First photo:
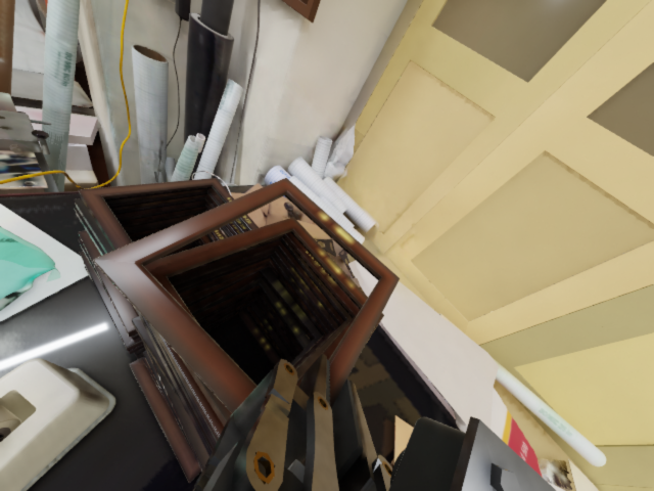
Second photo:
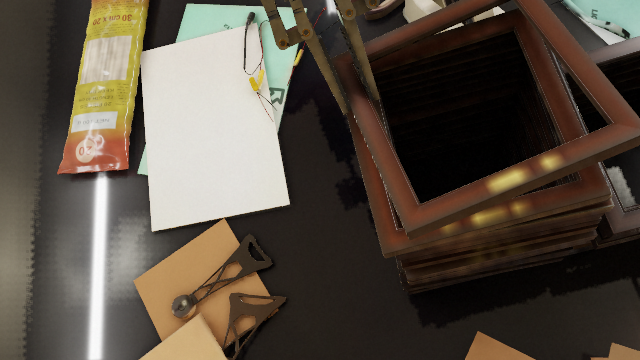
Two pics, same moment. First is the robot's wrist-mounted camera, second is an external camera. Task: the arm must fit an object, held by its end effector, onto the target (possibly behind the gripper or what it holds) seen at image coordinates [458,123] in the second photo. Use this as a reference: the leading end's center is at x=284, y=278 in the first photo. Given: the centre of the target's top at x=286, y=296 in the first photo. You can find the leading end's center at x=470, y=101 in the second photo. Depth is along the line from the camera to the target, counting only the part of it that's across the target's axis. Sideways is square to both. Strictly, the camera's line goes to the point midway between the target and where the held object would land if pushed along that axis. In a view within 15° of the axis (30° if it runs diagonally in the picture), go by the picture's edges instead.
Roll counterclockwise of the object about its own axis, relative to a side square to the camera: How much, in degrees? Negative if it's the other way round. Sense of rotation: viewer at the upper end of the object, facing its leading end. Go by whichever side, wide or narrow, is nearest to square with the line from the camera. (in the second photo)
21

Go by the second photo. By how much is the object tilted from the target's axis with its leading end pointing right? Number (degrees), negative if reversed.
4

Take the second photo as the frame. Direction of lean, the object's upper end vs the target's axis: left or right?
Left

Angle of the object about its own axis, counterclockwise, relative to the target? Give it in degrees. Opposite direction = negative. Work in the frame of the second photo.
8

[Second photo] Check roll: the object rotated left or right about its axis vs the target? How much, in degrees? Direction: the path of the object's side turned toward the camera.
8 deg right

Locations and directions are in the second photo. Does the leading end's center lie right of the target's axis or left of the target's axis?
Right

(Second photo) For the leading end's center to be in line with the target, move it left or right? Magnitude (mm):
8.5 mm left

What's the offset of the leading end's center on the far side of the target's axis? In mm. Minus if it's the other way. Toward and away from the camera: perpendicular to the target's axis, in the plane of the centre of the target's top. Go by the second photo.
7.8

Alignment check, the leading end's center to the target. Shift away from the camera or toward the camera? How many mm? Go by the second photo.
7.8 mm toward

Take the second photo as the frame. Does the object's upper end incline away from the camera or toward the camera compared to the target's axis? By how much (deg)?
8 deg away

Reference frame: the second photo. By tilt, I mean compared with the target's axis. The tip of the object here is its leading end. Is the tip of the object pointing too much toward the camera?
Yes
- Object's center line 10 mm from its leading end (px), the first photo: x=287, y=273
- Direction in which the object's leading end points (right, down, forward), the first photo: [-0.39, 0.55, 0.74]
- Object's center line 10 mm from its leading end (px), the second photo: x=469, y=93
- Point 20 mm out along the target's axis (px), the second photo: x=458, y=112
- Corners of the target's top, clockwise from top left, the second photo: x=333, y=65, x=527, y=4, x=612, y=194, x=382, y=254
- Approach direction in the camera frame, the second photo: [0.22, 0.34, 0.91]
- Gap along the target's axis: 23.2 mm
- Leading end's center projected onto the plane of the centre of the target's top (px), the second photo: x=469, y=114
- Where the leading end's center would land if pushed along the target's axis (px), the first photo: x=276, y=291
